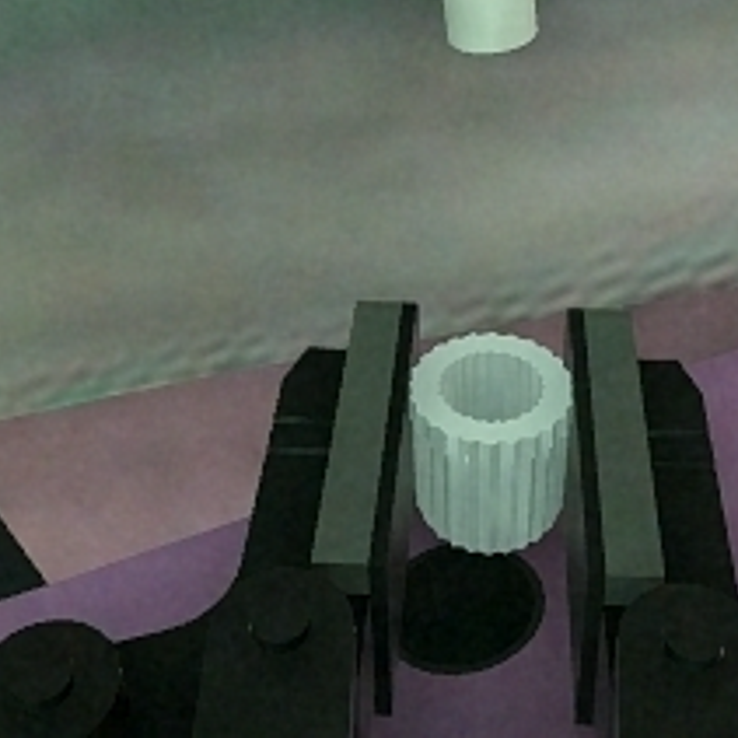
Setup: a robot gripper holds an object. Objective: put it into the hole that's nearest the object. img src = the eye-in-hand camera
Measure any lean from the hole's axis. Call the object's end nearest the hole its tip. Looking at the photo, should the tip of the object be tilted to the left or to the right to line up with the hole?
To the right.
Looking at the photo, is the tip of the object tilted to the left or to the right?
To the left.
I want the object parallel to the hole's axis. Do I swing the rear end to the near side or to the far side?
Far side
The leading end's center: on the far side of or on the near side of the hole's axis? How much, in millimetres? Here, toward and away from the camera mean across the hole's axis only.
Near side, 1 mm
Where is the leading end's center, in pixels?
x=489, y=505
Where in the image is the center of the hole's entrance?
x=460, y=604
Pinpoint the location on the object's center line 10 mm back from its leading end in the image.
x=490, y=437
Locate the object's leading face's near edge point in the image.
x=498, y=561
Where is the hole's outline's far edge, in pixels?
x=452, y=550
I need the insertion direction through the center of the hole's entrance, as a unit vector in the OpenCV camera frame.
[0.13, 0.89, 0.44]
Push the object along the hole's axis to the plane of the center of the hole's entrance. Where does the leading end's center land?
x=503, y=602
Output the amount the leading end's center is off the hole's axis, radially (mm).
5 mm
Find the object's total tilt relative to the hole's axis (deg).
8°
